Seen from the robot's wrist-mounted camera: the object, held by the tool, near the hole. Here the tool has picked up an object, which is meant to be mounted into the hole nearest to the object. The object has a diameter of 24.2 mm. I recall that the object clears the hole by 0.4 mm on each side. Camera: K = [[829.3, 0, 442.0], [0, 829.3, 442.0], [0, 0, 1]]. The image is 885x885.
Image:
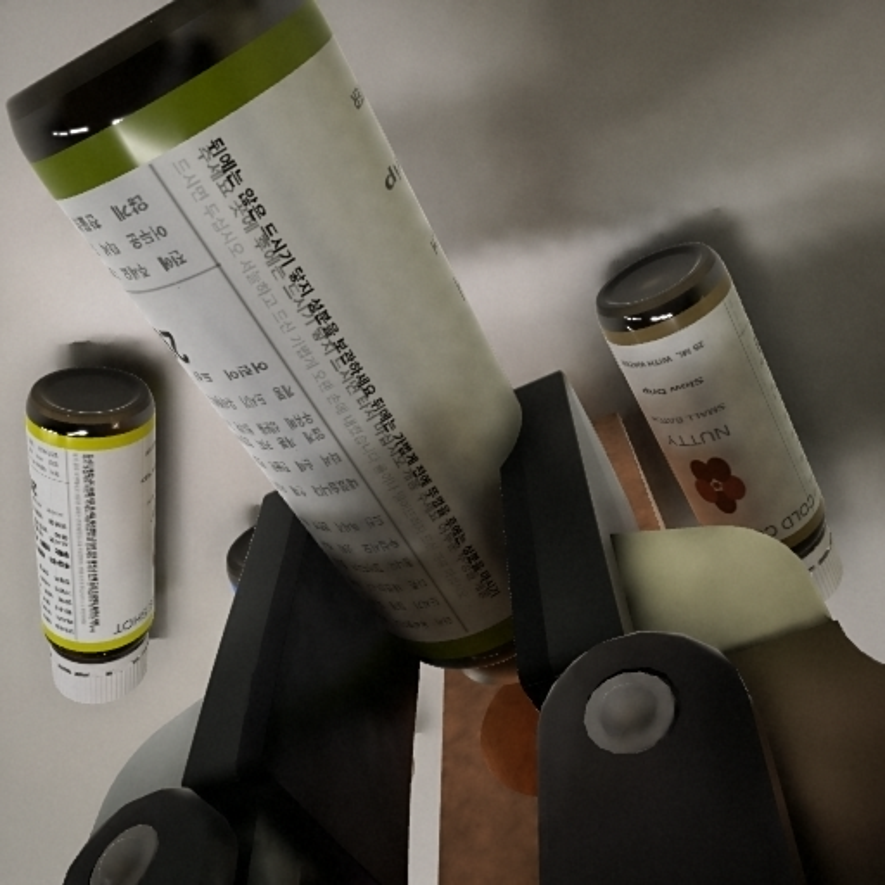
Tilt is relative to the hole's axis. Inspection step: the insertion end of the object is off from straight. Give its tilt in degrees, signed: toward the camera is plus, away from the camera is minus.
-7°
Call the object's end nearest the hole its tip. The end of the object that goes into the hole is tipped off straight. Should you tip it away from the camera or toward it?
toward
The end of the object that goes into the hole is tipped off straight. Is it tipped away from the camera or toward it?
away
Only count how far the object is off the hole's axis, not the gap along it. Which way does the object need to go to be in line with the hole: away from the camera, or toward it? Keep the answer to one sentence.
It needs to go away from the camera.
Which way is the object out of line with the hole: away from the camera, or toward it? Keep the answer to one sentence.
It is out of line toward the camera.
